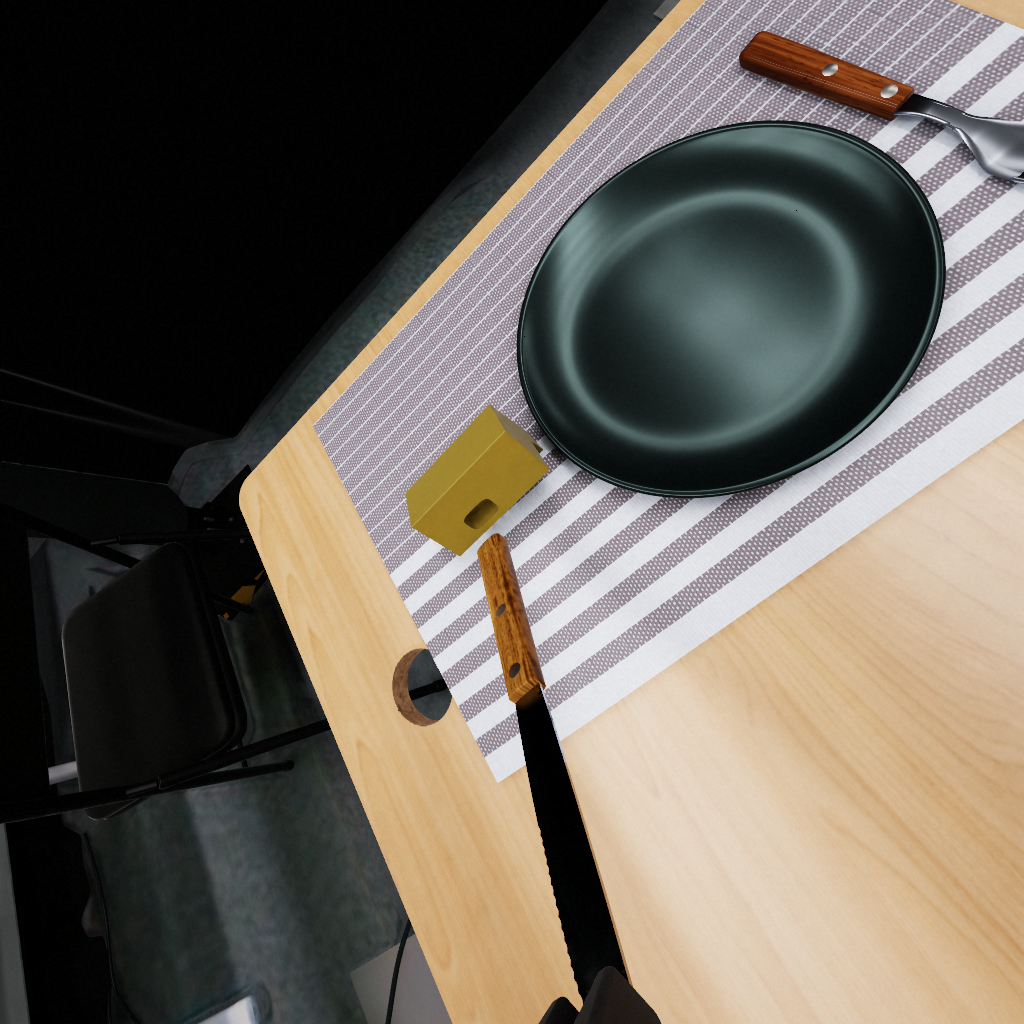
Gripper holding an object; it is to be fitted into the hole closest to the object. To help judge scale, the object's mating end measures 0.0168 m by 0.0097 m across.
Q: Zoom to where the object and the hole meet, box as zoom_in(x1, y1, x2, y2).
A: zoom_in(420, 480, 570, 630)
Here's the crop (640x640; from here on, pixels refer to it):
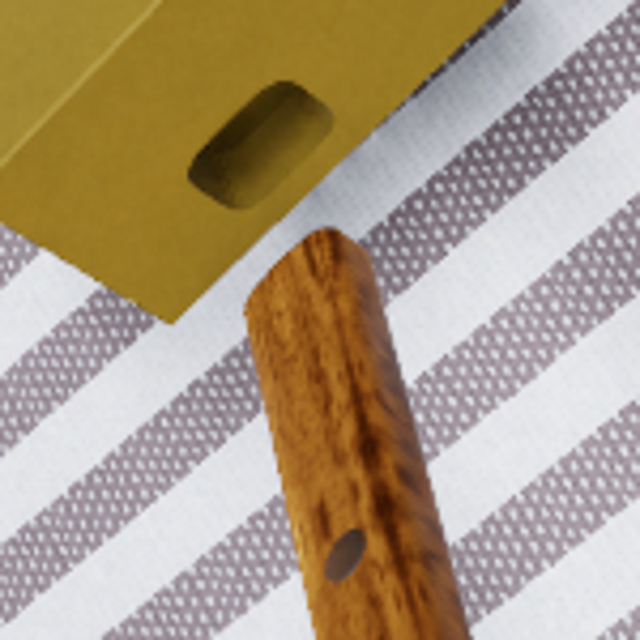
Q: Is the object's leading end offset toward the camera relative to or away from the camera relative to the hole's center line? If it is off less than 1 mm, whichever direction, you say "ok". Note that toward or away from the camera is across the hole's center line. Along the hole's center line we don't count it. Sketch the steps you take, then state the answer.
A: Leading end at (303, 271), hole at (261, 146)
Gap along the axis ≈ 18.6 mm
Pushed straight in, it lands at (271, 186)
Its miss has a component of 40.9 px away from the camera
Scale that way ≈ 6.12 px/mm
Offset = 40.9 / 6.12 = 6.7 mm
=> away
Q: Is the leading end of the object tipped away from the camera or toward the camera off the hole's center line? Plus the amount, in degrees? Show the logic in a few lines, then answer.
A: If it were straight, the object would be seen about 40° from end-on
It's seen about 34° from end-on
Its tail end leans 40 - 34 = 6° toward the camera, so its leading end points away from the camera
=> away, 6 degrees
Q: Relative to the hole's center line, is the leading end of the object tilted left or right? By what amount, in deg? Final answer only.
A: right, 3 degrees
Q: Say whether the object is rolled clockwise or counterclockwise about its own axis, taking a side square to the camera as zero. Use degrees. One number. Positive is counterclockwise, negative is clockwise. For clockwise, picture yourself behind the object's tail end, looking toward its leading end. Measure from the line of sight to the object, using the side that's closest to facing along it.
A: 35
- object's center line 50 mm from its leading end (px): (370, 532)
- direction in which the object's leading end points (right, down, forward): [-0.18, -0.49, 0.86]
